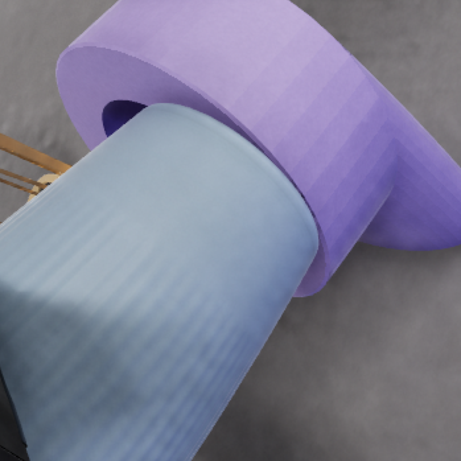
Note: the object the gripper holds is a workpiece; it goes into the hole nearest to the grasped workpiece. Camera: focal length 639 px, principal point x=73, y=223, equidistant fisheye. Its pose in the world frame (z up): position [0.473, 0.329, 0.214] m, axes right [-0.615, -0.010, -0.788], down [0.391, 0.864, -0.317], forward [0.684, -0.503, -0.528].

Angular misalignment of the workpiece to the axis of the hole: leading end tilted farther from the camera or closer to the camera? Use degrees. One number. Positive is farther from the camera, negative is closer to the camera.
-1

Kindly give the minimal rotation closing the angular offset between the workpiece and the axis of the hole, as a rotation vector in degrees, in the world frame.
[1, -1, 1]

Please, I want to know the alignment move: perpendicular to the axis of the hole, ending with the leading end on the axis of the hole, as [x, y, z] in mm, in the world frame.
[21.7, -13.6, -6.0]

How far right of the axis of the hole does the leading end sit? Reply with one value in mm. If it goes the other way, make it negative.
+9.9

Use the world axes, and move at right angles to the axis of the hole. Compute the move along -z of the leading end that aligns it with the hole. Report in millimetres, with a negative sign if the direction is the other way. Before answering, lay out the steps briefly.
Move right ≈ -9.9 mm, along [-0.27, 0.62, -0.73]
Move farther from the camera ≈ 24.3 mm, along [0.78, -0.30, -0.54]
z: -9.9 × -0.73 + 24.3 × -0.54 = -5.9 mm
Final answer: +5.9

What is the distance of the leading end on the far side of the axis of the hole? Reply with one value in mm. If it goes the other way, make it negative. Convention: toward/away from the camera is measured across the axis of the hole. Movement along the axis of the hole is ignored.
-24.3

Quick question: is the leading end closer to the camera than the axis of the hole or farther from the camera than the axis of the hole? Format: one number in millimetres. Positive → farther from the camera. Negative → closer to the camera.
-24.3
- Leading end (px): x=227, y=184
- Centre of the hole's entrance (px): x=182, y=181
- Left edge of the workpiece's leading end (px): x=143, y=111
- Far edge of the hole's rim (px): x=162, y=207
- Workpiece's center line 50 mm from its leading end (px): x=98, y=333
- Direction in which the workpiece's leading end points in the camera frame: [0.67, -0.73, 0.17]
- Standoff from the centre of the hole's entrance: 1.3 mm
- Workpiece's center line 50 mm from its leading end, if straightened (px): x=97, y=331
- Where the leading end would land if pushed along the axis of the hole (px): x=231, y=180
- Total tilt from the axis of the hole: 2°
